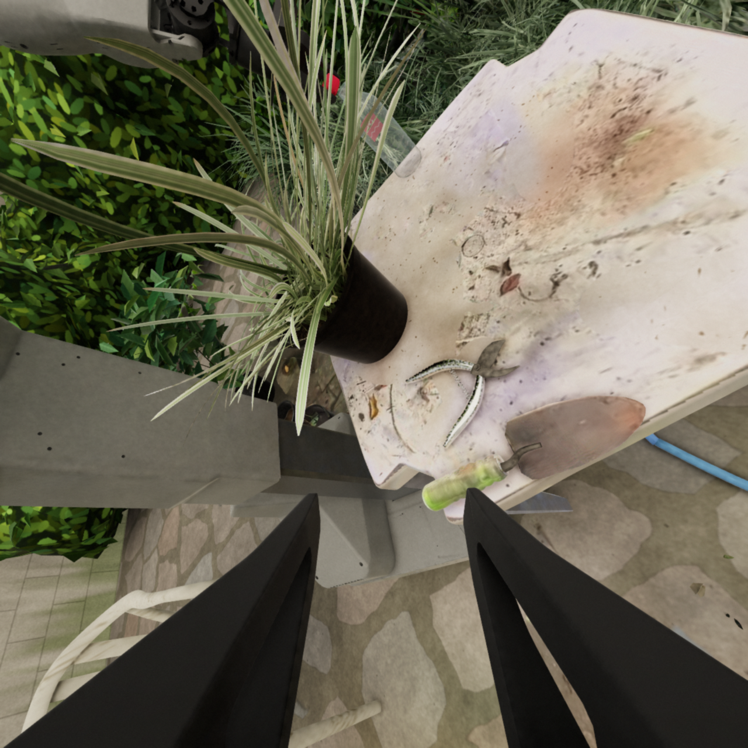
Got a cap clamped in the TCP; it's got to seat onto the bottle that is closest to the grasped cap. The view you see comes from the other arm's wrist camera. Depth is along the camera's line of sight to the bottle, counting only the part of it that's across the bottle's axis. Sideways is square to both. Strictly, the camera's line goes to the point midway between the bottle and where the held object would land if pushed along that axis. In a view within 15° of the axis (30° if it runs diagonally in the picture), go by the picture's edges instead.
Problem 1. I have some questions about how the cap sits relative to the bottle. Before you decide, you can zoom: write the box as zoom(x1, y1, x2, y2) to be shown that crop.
zoom(290, 40, 390, 140)
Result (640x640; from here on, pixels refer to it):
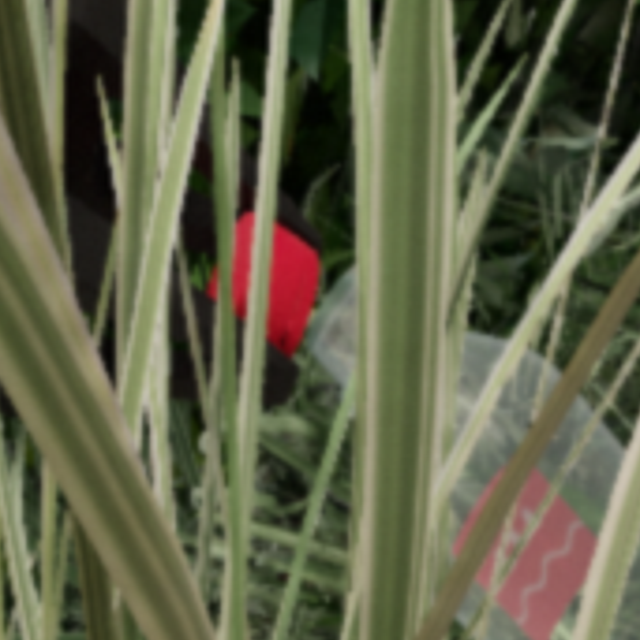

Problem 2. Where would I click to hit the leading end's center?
[288, 318]

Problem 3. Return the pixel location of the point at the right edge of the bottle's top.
[369, 261]

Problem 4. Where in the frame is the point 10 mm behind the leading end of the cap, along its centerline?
[254, 295]

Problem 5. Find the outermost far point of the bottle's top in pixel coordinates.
[327, 294]

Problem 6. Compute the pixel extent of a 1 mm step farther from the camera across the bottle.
1.3

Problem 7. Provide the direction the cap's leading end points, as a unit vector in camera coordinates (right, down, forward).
[0.80, 0.14, 0.58]

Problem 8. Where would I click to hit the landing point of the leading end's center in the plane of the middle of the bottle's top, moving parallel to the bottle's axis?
[316, 349]

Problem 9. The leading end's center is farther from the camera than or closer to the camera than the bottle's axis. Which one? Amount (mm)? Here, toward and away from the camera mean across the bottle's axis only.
Hard to tell from this view: probably between 11.0 mm closer and 1.0 mm farther. A closer look or another angle would help.

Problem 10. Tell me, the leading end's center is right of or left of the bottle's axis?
Left

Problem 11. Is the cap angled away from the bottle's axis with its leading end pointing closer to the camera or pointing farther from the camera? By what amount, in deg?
0 degrees
